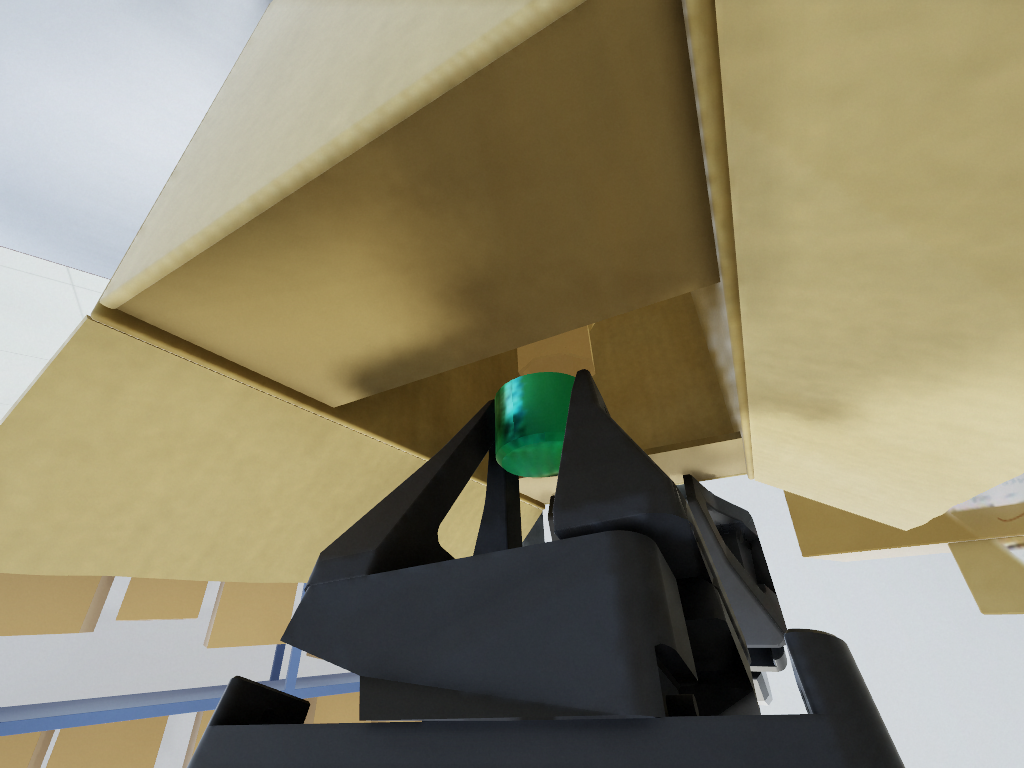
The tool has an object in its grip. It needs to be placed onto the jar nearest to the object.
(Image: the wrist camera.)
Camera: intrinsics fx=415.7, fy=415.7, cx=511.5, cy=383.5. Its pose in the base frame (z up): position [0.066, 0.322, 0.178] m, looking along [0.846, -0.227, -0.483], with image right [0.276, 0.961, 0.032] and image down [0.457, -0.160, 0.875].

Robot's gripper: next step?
Swing the object's tail end 2.1° to the left and 5.2° further from the camera, pivoting on its leading end. Move the object 6.2 mm to the right and 3.1 mm nearer to the camera. Then push it straight on.

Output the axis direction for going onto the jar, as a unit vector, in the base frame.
[0.00, 0.00, -1.00]

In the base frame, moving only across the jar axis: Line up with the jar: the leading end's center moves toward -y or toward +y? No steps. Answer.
+y

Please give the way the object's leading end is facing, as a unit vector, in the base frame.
[0.08, -0.05, -1.00]

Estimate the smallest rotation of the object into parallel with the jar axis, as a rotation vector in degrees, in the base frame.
[3, 5, 0]
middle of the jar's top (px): [557, 373]
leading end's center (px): [541, 398]
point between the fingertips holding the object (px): [543, 398]
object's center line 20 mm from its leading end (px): [547, 452]
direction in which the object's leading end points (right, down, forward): [-0.06, -0.82, 0.56]
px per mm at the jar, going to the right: 2.9
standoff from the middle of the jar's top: 7.6 mm
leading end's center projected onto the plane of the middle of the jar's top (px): [539, 379]
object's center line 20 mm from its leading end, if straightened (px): [545, 454]
